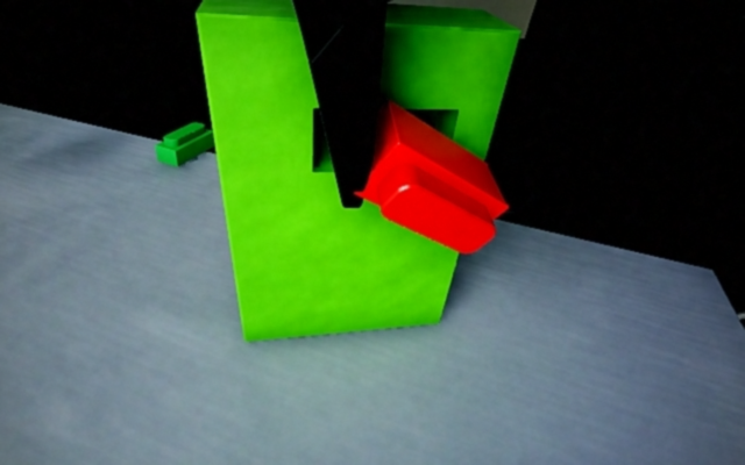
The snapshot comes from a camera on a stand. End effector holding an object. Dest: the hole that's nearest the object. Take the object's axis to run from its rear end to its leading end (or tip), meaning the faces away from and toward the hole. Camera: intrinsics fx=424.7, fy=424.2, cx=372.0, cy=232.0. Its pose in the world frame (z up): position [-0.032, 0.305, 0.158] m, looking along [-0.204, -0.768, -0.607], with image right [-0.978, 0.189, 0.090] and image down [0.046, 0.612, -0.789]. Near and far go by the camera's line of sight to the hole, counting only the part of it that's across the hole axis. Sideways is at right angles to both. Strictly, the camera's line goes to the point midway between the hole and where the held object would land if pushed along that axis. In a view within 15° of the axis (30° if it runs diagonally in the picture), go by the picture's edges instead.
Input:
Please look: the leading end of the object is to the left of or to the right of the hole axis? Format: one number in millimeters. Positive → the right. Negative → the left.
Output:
+5.9
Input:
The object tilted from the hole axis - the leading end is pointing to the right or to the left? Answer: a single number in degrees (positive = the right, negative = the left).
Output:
+7
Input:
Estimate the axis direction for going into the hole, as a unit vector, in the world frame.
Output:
[0.00, -1.00, 0.00]
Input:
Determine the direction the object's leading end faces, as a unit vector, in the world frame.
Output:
[-0.04, -0.99, 0.17]
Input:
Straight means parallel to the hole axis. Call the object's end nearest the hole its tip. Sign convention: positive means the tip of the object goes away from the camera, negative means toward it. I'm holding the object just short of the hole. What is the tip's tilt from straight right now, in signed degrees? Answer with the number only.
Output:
-7
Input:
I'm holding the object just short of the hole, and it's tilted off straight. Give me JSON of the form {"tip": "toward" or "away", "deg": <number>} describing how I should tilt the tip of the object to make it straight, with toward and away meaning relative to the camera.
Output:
{"tip": "away", "deg": 7}
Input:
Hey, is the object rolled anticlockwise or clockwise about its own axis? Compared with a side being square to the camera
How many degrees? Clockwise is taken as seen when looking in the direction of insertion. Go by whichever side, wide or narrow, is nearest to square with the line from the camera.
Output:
33° anticlockwise
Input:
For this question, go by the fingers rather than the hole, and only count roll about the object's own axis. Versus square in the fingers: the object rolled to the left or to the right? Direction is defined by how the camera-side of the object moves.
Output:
right
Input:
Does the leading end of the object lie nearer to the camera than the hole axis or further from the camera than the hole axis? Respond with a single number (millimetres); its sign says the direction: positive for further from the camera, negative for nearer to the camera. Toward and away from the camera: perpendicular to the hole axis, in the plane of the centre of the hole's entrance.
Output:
+4.8
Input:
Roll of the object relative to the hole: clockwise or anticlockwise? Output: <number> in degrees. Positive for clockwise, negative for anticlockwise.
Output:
+31
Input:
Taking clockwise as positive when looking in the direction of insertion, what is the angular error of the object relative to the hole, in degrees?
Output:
31°
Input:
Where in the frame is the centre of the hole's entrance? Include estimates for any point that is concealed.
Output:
(384, 141)
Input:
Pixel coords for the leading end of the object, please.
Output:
(421, 156)
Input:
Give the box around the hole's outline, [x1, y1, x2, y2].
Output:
[312, 107, 459, 172]
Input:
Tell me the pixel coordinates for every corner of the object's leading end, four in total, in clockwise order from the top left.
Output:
(387, 97), (490, 164), (447, 202), (346, 147)
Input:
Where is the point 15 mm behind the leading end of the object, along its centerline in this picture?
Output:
(436, 200)
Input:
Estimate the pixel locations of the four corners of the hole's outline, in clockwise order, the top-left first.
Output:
(312, 107), (459, 109), (445, 170), (312, 172)
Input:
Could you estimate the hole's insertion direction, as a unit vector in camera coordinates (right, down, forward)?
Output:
[-0.19, -0.61, 0.77]
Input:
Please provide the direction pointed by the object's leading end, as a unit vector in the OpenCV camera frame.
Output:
[-0.13, -0.74, 0.66]
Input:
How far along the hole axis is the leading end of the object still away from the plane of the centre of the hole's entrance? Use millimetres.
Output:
6.0 mm
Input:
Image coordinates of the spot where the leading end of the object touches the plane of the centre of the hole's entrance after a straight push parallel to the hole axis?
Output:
(414, 144)
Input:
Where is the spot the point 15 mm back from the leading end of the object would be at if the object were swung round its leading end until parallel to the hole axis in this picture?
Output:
(441, 191)
